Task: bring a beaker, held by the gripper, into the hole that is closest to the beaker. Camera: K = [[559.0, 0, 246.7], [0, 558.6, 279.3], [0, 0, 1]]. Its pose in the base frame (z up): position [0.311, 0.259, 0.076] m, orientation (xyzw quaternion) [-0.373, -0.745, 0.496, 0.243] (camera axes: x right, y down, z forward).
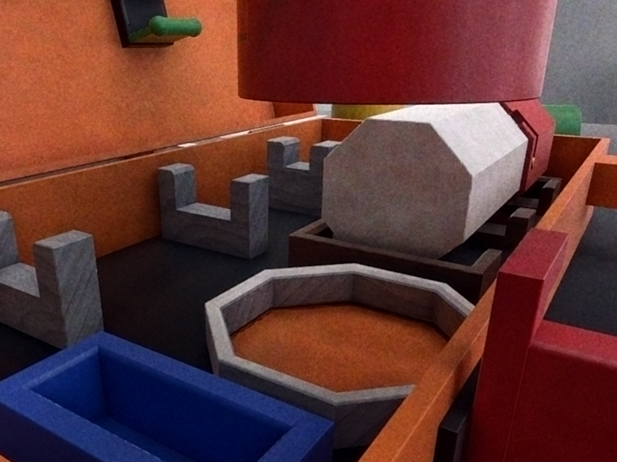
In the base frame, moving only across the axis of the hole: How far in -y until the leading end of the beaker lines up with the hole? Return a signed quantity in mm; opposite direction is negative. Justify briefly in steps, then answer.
Move right ≈ -3.5 mm, along [-0.42, 0.91, 0.00]
Move away from the camera ≈ 5.1 mm, along [-0.91, -0.42, 0.00]
y: -3.5 × 0.91 + 5.1 × -0.42 = -5.3 mm
So: 5.3

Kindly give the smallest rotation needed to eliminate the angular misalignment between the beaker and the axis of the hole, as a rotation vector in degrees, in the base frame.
[-1, 1, 0]

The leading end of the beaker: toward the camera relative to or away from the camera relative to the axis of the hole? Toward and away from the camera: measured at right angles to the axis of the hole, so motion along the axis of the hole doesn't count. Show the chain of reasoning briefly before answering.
Leading end at (381, 96), hole at (347, 315)
Gap along the axis ≈ 50.8 mm
Pushed straight in, it lands at (362, 327)
Its miss has a component of 9.8 px toward the camera
Scale that way ≈ 1.91 px/mm
Offset = 9.8 / 1.91 = 5.1 mm
So: Toward

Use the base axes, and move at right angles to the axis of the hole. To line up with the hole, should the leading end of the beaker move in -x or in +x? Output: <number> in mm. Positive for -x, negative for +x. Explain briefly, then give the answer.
Move right ≈ -3.5 mm, along [-0.42, 0.91, 0.00]
Move away from the camera ≈ 5.1 mm, along [-0.91, -0.42, 0.00]
x: -3.5 × -0.42 + 5.1 × -0.91 = -3.2 mm
So: 3.2

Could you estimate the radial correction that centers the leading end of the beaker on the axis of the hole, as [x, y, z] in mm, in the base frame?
[-3.2, -5.3, 0.0]

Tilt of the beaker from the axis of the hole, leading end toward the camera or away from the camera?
Toward

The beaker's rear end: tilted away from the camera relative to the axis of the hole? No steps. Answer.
Yes

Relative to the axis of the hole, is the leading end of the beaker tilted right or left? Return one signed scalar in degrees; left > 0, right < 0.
-1
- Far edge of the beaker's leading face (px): (379, 89)
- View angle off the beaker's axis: 87°
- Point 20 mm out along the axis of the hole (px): (353, 236)
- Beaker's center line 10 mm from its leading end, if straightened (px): (385, 40)
